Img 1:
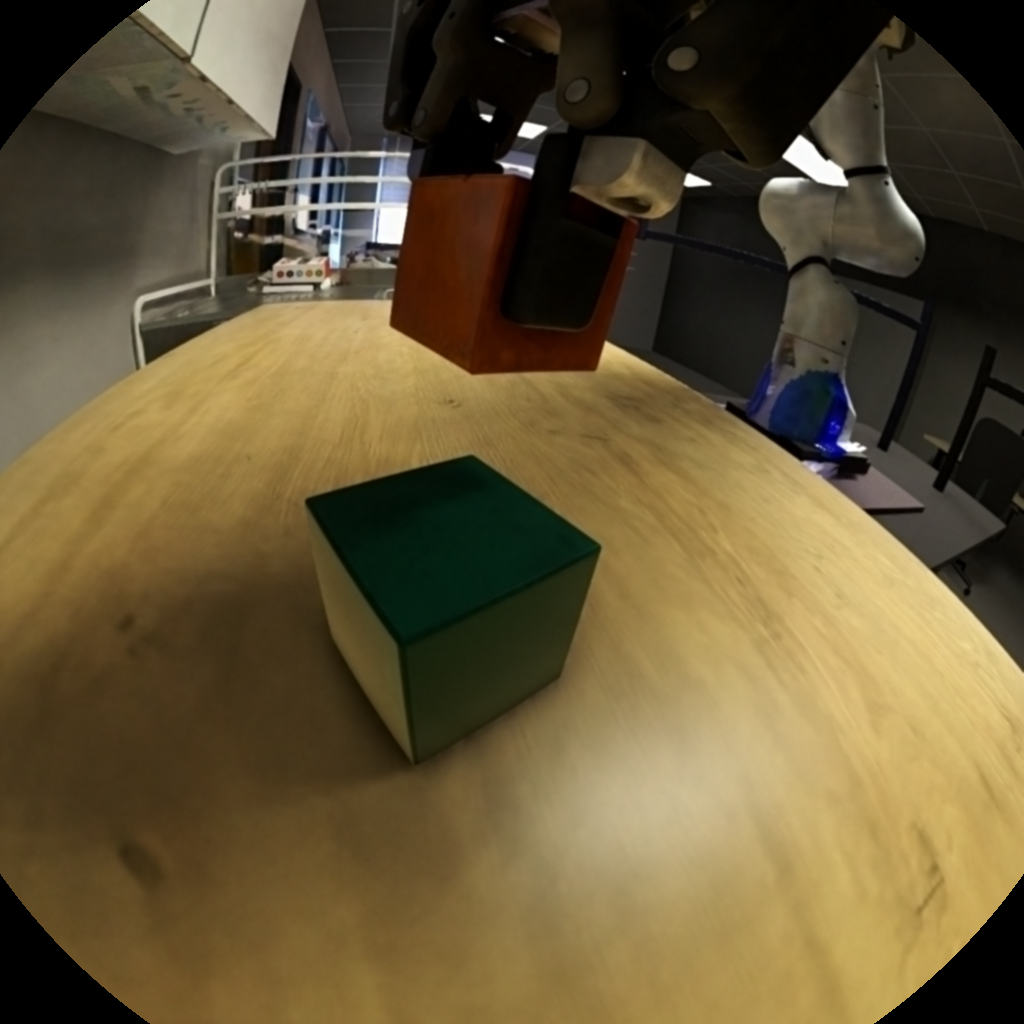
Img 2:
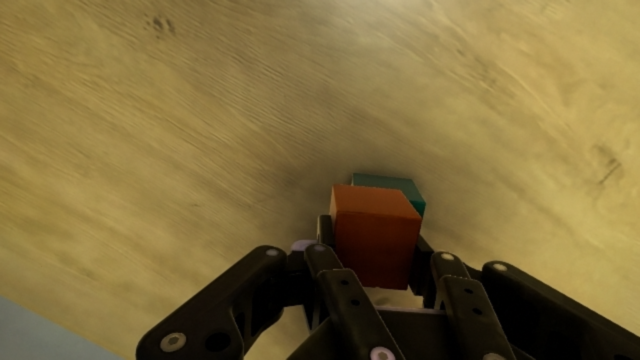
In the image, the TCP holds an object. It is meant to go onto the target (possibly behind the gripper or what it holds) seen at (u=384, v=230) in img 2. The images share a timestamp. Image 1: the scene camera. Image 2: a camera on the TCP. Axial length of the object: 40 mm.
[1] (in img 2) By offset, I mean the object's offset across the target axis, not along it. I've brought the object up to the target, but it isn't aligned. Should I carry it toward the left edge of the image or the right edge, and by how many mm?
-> The right edge, 12 mm
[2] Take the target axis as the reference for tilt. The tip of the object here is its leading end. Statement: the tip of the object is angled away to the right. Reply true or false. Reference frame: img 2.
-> false
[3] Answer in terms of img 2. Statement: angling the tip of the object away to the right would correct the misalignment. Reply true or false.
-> true
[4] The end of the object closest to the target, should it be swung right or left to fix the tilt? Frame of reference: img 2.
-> It should be swung right.
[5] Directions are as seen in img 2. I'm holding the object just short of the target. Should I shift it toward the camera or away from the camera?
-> I should shift it away from the camera.
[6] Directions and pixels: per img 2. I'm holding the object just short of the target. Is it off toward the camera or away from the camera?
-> It's off toward the camera.
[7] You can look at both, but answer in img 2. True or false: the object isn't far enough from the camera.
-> True
